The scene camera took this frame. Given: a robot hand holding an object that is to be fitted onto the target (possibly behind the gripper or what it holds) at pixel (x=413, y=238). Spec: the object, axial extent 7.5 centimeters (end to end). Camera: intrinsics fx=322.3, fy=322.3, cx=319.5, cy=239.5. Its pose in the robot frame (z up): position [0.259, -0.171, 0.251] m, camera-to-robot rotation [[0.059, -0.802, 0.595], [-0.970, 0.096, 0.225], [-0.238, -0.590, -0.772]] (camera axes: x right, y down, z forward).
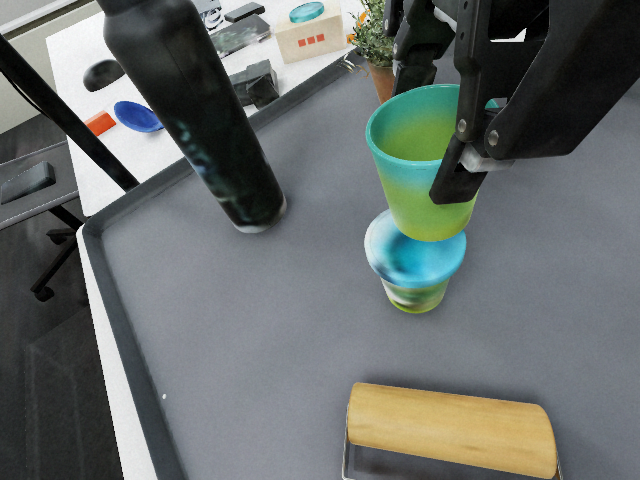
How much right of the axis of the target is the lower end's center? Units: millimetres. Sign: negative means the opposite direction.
+11.6
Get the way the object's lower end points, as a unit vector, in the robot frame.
[0.01, -0.04, -1.00]
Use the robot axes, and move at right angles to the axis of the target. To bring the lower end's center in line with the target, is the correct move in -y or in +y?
+y
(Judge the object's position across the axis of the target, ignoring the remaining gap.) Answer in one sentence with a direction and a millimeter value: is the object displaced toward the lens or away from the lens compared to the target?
It is displaced 8.5 mm away from the lens.
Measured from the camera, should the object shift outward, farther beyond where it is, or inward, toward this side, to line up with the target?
Inward
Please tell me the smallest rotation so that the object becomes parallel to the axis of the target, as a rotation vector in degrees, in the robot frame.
[2, 1, 0]
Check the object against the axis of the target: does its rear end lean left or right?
left
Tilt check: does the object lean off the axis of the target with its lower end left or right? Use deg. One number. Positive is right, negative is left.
+2
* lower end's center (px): (430, 213)
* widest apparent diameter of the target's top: 102 px
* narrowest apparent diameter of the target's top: 79 px
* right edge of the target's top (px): (466, 238)
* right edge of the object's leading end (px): (470, 211)
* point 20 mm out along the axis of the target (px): (412, 220)
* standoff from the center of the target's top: 18.1 mm
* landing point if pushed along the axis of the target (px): (429, 229)
